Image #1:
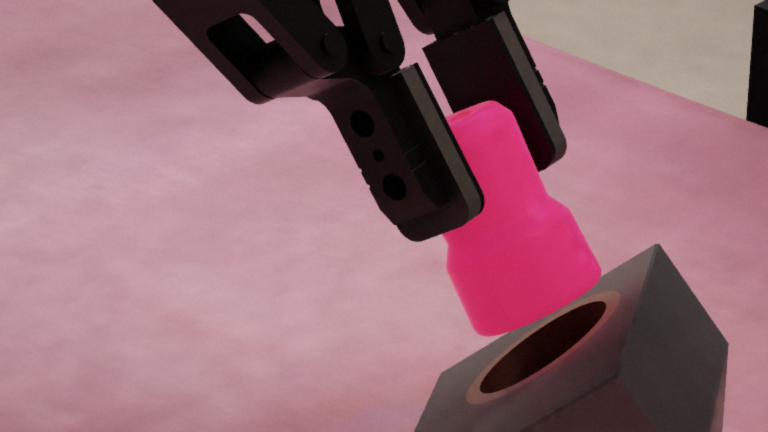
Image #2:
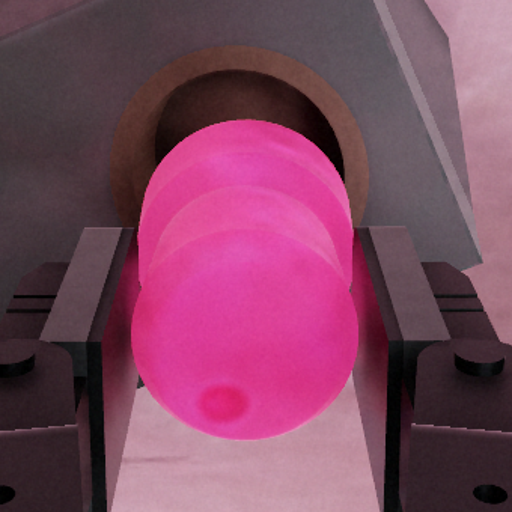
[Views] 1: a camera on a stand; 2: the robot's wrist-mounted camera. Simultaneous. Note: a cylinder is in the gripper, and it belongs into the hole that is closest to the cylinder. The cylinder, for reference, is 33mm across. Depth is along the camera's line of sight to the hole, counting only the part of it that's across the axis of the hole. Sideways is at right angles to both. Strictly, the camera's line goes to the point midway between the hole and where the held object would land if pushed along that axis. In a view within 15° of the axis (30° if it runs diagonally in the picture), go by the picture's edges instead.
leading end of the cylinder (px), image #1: (541, 307)
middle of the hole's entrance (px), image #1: (542, 346)
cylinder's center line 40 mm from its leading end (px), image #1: (465, 154)
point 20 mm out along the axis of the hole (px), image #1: (494, 278)
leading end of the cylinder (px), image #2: (246, 215)
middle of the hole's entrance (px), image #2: (237, 175)
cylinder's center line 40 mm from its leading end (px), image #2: (244, 324)
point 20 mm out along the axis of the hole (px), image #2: (217, 206)
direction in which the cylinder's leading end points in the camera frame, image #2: [0.00, -0.24, 0.97]
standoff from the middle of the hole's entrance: 8.2 mm
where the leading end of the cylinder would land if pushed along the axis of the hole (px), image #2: (252, 202)
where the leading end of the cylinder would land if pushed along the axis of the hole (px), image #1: (561, 335)
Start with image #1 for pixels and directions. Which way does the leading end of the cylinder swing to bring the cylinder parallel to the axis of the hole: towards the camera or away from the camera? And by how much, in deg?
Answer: away, 3 degrees
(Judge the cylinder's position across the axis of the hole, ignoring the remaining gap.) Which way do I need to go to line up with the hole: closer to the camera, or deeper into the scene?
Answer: Deeper into the scene.
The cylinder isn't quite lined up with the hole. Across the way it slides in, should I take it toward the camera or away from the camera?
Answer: away
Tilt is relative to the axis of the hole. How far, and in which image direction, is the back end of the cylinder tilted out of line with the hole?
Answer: 9° to the right
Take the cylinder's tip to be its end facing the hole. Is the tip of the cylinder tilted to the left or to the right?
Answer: The tip is tilted to the left.
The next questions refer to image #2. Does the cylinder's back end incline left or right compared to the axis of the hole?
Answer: right
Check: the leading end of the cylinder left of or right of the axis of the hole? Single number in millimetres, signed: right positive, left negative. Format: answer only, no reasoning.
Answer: 4.5
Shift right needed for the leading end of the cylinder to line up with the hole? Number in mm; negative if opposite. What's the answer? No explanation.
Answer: -4.5
